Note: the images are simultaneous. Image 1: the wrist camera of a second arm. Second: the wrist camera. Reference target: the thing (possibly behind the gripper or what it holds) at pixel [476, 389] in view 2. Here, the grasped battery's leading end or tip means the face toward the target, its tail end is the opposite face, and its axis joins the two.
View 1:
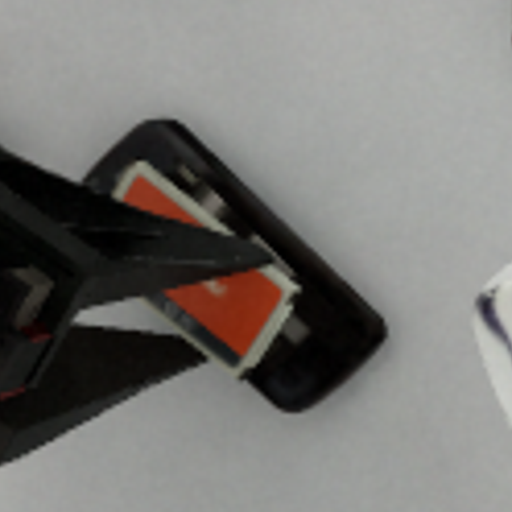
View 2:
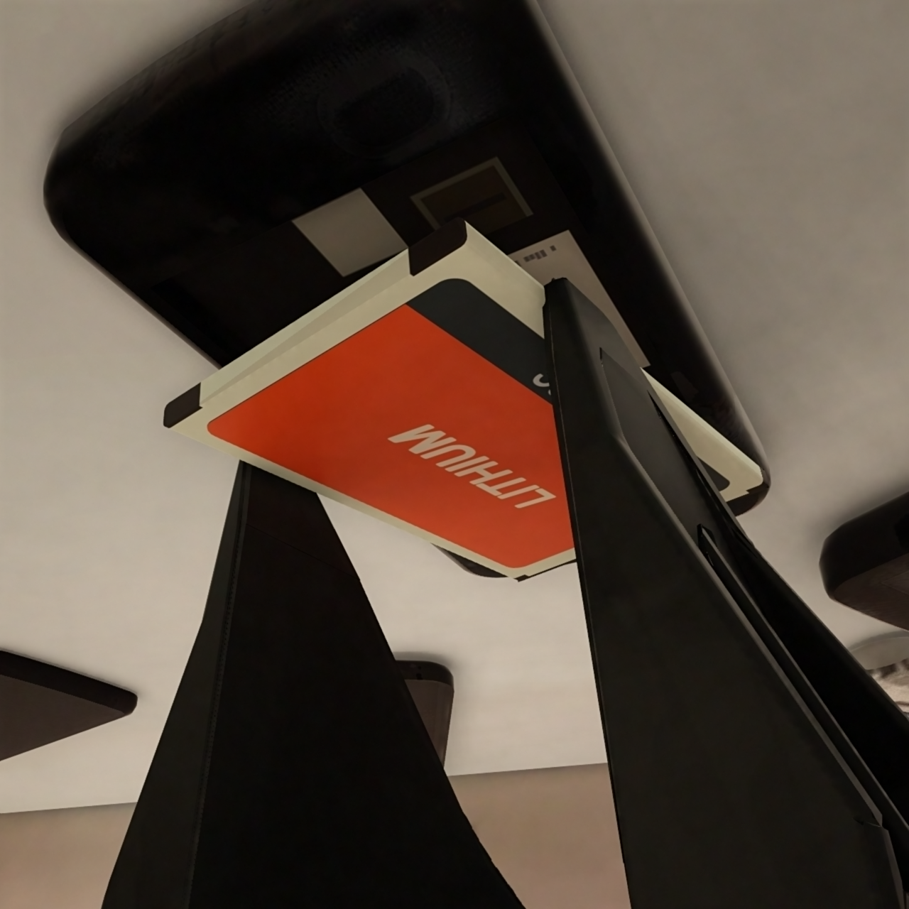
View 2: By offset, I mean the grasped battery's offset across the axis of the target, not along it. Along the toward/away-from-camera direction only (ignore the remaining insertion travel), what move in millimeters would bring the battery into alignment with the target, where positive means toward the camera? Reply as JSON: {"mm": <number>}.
{"mm": 4.8}
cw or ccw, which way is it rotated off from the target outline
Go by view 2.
ccw
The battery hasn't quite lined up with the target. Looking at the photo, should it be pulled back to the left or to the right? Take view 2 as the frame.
It should be pulled back to the left.
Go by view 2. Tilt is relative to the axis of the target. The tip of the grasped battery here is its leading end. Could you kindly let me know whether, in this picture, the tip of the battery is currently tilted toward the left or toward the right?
The tip is tilted toward the left.
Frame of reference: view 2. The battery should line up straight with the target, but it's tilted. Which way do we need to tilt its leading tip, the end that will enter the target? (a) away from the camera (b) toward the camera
a
